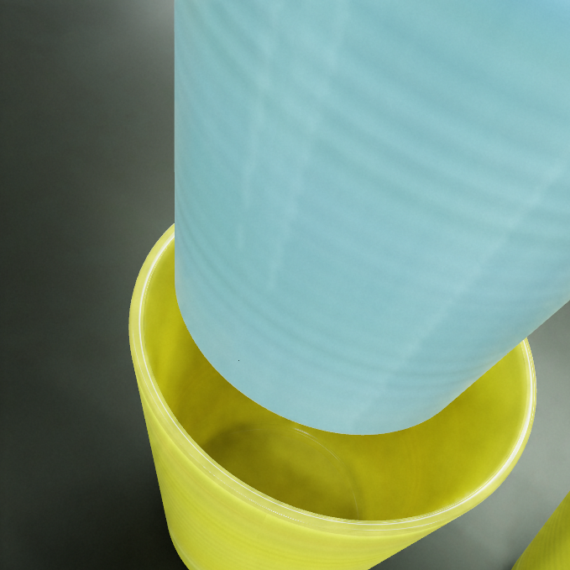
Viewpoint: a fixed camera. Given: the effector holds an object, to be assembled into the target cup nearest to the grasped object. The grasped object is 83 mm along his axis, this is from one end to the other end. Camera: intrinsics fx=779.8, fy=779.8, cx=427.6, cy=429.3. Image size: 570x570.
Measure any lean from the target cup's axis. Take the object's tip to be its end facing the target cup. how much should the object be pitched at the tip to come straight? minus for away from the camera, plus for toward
-4°
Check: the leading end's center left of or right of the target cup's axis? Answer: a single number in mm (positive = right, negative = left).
-5.5
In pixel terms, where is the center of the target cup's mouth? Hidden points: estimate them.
[351, 337]
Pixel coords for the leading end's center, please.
[330, 308]
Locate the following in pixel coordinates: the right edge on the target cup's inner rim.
[525, 416]
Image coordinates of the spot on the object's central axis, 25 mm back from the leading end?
[379, 207]
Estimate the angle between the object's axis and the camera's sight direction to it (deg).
44 deg
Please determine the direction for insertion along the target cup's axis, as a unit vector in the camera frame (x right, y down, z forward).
[-0.35, 0.48, 0.81]
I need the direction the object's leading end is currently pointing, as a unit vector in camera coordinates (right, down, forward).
[-0.40, 0.52, 0.76]
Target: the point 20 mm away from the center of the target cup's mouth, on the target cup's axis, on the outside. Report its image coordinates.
[383, 269]
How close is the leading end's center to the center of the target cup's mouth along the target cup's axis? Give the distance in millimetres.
5.3 mm
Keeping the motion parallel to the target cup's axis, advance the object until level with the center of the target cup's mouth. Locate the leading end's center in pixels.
[324, 325]
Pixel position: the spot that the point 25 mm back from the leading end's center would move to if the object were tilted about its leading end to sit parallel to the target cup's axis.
[370, 211]
